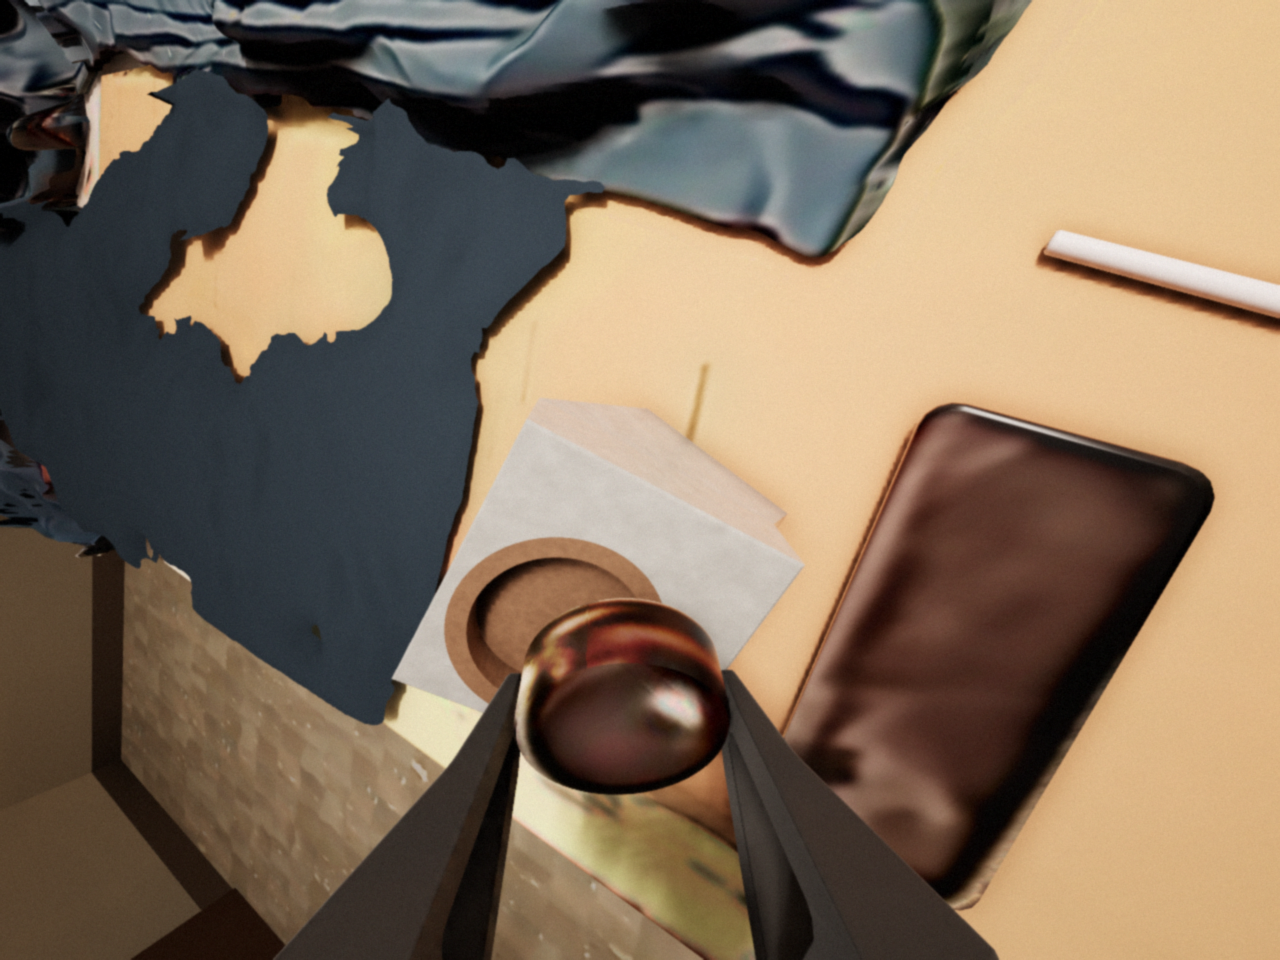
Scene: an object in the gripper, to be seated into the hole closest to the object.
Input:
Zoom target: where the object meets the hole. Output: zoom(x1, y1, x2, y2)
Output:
zoom(460, 400, 1020, 960)
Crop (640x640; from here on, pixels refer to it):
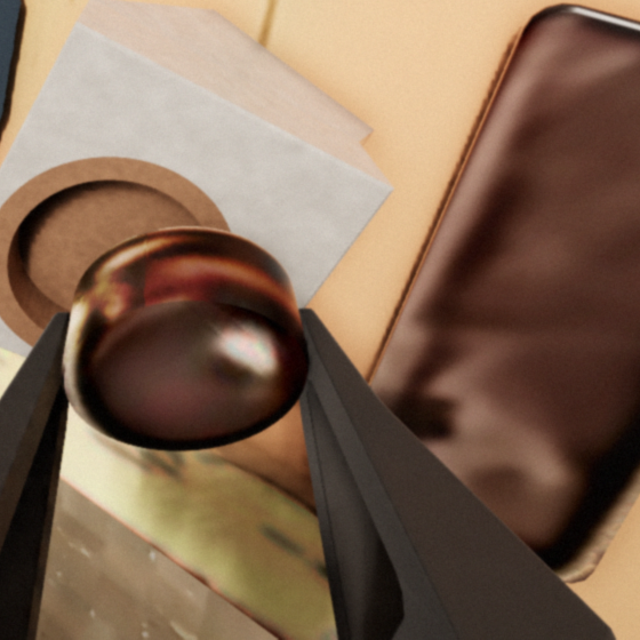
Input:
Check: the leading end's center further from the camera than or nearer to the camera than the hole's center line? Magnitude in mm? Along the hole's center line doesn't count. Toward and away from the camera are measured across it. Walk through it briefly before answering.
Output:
Leading end at (184, 307), hole at (111, 270)
Gap along the axis ≈ 16.3 mm
Pushed straight in, it lands at (182, 266)
Its miss has a component of 4.6 px nearer to the camera
Scale that way ≈ 3.1 px/mm
Offset = 4.6 / 3.1 = 1.5 mm
So: Nearer, 1.5 mm
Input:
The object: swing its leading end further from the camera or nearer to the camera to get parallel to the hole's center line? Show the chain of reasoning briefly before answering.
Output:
Leading end at (184, 307)
20 mm back along its center line: (186, 383)
If it were straight, that would be at (188, 372)
The difference has a component of 12.9 px further from the camera
At about 3.64 px/mm, that's 12.9 / 3.64 = 3.5 mm
Its rear end leans asin(3.5 / 20) = 10° that way, so its leading end points nearer to the camera
So: Further
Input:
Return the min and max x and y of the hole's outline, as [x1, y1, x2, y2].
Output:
[7, 180, 212, 350]
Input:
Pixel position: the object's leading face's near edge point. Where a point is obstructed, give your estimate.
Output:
(191, 224)
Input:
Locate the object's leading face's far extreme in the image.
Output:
(179, 375)
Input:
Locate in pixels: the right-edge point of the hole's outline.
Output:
(212, 270)
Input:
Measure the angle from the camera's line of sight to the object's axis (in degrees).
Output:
50°
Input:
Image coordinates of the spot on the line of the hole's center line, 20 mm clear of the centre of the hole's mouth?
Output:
(104, 323)
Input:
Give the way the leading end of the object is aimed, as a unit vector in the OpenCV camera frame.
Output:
[-0.05, -0.50, 0.87]
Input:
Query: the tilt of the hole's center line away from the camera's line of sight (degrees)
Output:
37°
